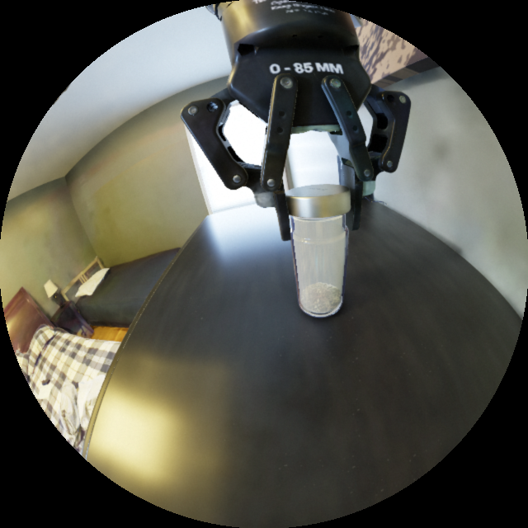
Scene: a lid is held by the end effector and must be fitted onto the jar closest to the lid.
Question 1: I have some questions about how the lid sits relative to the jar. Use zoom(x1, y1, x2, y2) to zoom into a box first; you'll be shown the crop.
zoom(280, 180, 400, 300)
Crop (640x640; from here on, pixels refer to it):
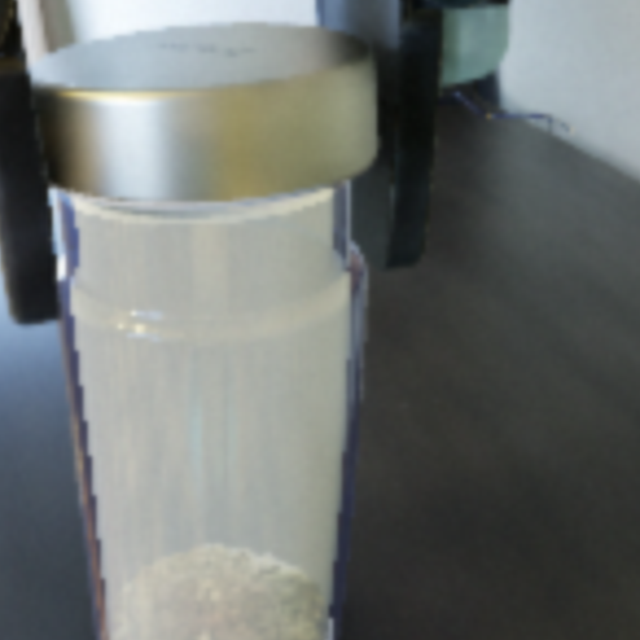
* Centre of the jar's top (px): (207, 253)
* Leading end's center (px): (207, 152)
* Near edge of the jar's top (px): (211, 324)
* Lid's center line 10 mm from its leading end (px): (199, 78)
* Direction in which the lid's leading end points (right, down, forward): [0.20, 0.83, 0.52]
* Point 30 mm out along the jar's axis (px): (188, 37)
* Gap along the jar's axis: 14.7 mm
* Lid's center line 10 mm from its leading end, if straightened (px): (200, 78)
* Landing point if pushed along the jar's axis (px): (214, 254)
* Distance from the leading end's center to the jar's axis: 1.2 mm
